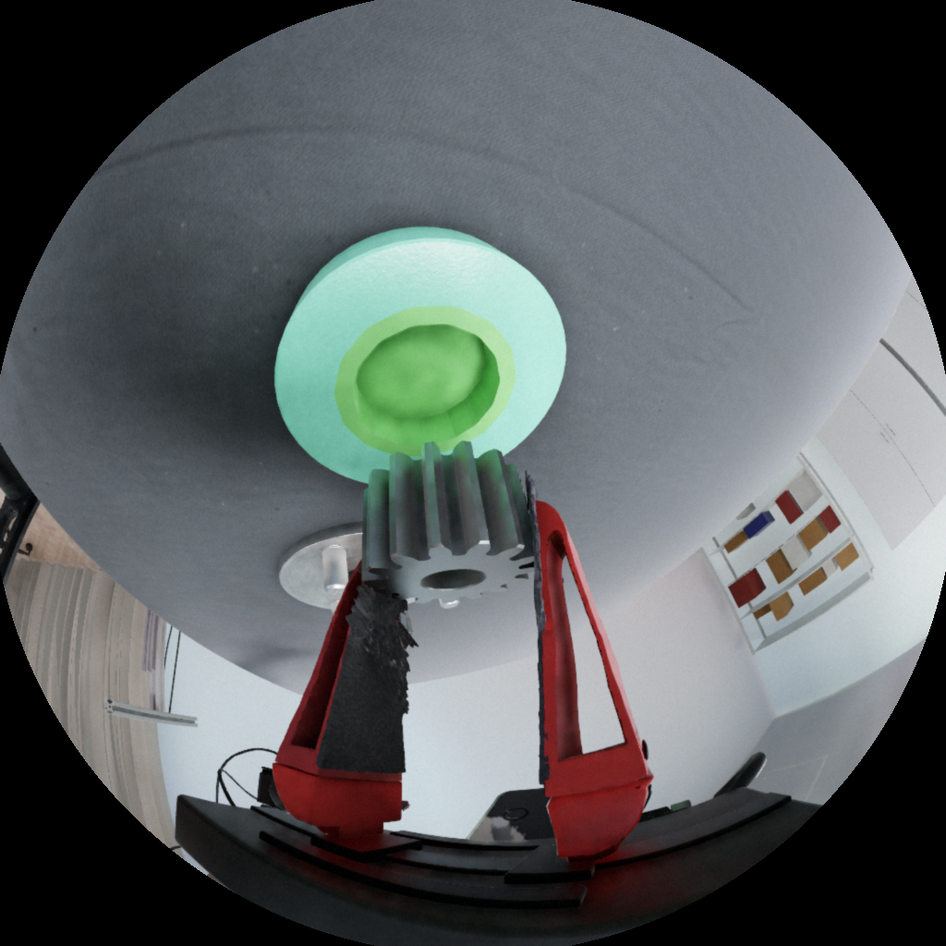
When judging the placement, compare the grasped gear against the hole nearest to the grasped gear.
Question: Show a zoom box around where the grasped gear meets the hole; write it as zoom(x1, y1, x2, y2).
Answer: zoom(260, 230, 640, 610)
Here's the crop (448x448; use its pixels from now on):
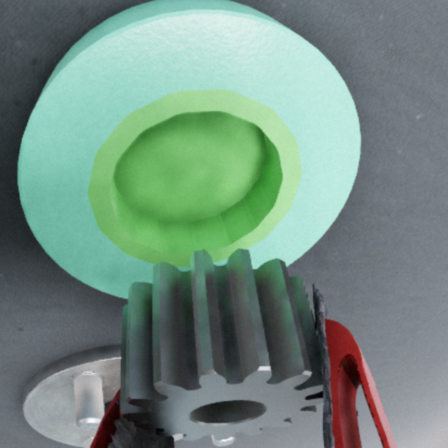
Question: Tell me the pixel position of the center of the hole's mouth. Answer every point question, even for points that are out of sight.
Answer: [198, 191]
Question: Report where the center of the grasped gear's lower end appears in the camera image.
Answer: [215, 309]
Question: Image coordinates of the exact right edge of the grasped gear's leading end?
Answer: [306, 293]
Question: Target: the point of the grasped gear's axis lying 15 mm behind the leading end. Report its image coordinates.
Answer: [222, 368]
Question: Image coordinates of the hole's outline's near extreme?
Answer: [179, 113]
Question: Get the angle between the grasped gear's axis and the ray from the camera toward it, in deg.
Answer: 57
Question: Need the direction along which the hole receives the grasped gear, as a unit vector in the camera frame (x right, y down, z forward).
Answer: [-0.26, -0.75, 0.61]
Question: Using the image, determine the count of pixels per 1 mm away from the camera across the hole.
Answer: 3.0
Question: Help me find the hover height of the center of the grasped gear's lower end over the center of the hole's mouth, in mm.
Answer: 29.7
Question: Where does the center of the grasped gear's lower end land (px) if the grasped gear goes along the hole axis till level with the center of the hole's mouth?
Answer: [194, 225]
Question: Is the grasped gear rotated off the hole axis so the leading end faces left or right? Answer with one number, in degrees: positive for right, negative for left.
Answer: 8
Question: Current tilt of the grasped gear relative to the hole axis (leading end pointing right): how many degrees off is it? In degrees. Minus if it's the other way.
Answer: 8
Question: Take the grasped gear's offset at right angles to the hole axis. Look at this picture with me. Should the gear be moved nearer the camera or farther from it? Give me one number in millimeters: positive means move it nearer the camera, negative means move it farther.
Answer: +11.2 mm
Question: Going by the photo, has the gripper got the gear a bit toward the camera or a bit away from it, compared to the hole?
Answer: A bit away from the camera, 11.2 mm.
